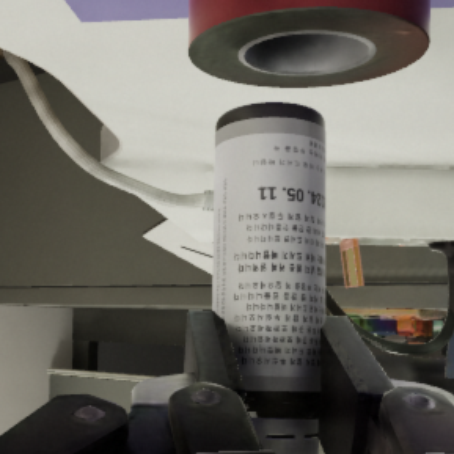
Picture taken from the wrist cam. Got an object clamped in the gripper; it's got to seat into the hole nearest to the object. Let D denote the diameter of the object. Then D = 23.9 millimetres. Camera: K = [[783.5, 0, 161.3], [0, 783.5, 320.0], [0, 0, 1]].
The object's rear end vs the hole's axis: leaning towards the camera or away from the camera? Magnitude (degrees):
5.3° towards
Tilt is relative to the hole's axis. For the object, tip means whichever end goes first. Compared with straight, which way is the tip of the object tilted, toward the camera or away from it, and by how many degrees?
Away from the camera, 5.3°
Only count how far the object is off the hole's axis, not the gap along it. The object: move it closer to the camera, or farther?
Farther
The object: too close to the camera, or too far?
Too close
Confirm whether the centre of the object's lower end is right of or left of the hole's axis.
left
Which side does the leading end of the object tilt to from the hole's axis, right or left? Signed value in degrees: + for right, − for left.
-1.0
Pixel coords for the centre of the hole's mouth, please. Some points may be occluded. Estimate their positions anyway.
[306, 55]
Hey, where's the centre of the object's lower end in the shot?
[270, 118]
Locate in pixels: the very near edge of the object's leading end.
[269, 99]
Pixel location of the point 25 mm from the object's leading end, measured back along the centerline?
[268, 232]
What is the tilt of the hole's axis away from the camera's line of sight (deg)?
71.9
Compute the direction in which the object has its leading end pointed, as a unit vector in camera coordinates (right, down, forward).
[0.02, -1.00, 0.08]
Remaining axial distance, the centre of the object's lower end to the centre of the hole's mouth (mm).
15 mm
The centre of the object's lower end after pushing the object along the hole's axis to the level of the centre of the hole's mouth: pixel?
[271, 51]
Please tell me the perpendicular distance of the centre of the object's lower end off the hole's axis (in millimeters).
8
